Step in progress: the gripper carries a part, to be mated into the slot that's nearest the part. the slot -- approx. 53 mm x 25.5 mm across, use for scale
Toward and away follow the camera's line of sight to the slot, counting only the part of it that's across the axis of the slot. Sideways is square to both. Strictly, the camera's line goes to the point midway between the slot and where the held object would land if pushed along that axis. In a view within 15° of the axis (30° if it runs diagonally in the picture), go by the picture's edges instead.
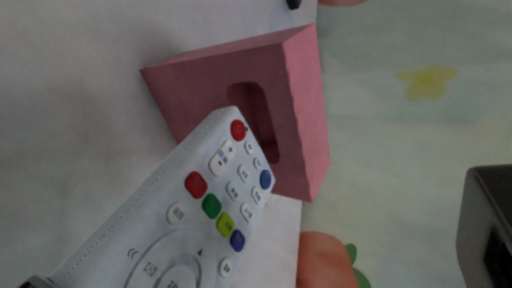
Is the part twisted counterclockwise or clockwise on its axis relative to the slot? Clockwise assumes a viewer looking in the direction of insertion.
Counterclockwise
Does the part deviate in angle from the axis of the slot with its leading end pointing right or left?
Left
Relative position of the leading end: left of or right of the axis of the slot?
Right
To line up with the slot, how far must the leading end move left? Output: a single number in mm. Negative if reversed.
4.4
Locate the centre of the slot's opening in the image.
(254, 126)
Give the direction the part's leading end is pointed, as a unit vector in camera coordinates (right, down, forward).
[0.39, -0.62, 0.68]
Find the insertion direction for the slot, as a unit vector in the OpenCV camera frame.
[0.50, -0.55, 0.67]
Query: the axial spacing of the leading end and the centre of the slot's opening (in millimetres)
16.0
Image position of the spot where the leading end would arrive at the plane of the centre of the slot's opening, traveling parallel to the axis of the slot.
(261, 129)
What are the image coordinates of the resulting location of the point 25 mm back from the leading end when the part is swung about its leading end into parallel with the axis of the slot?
(217, 176)
